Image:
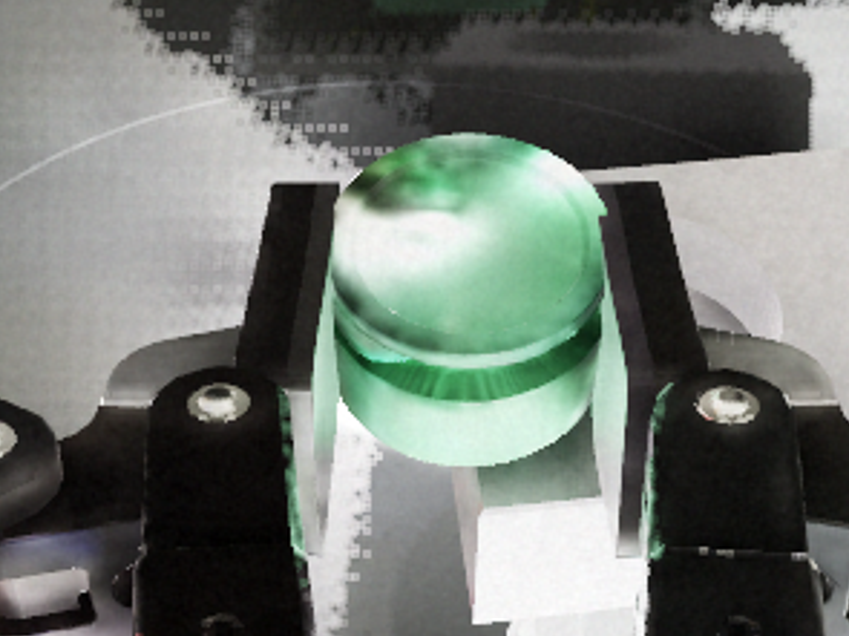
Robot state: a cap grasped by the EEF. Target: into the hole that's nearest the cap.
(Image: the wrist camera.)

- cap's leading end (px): (466, 350)
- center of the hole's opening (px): (649, 309)
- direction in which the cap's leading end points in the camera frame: [0.01, 0.77, 0.63]
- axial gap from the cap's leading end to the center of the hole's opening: 4.5 mm
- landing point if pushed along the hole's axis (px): (465, 375)
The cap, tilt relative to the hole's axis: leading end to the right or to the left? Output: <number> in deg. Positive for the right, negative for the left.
1
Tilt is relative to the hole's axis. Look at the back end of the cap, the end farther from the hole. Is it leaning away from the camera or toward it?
Toward it
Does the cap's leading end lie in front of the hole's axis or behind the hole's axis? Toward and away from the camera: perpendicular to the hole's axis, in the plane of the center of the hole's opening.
in front
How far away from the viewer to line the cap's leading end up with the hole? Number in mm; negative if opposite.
12.5
